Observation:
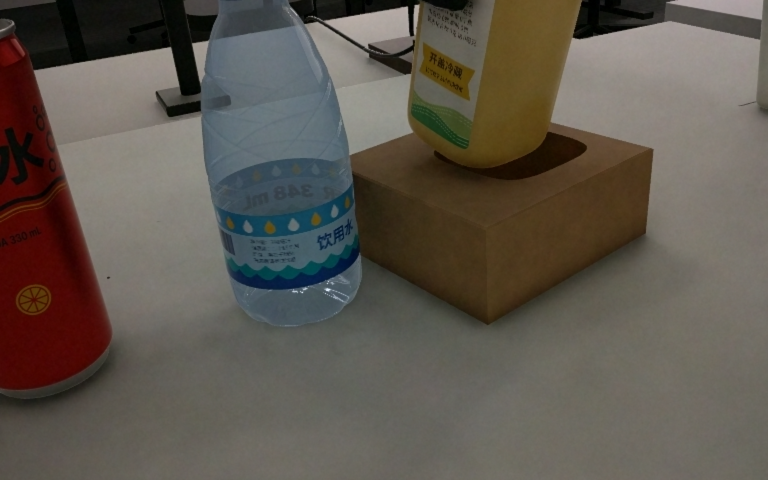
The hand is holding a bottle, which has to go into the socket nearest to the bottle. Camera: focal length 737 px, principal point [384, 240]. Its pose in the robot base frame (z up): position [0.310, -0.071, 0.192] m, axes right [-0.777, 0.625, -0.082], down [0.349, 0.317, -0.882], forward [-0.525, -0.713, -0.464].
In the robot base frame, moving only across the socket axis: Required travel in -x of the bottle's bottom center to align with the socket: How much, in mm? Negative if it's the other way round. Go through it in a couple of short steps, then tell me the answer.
Move right ≈ 17.9 mm, along [-0.70, 0.72, 0.00]
Move away from the camera ≈ 2.3 mm, along [-0.72, -0.70, 0.00]
x: 17.9 × -0.7 + 2.3 × -0.72 = -14.2 mm
=> +14.2

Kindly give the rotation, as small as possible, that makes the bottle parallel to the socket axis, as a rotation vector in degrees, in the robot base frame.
[14, 1, 0]

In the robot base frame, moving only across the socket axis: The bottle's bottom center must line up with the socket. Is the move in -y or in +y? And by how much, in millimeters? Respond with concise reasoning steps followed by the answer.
Move right ≈ 17.9 mm, along [-0.70, 0.72, 0.00]
Move away from the camera ≈ 2.3 mm, along [-0.72, -0.70, 0.00]
y: 17.9 × 0.72 + 2.3 × -0.7 = 11.3 mm
=> +y, 11.3 mm

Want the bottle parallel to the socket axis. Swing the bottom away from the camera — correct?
no

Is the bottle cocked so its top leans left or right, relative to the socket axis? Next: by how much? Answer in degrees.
right, 11°

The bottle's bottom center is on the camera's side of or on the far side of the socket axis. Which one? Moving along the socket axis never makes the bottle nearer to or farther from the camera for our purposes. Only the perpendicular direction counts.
camera's side

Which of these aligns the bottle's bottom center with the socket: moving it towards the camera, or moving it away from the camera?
away

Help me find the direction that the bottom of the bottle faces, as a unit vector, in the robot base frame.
[0.02, -0.25, -0.97]
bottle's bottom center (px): [474, 135]
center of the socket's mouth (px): [509, 149]
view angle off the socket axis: 69°
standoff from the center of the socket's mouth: 9.4 mm
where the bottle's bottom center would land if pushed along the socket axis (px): [474, 152]
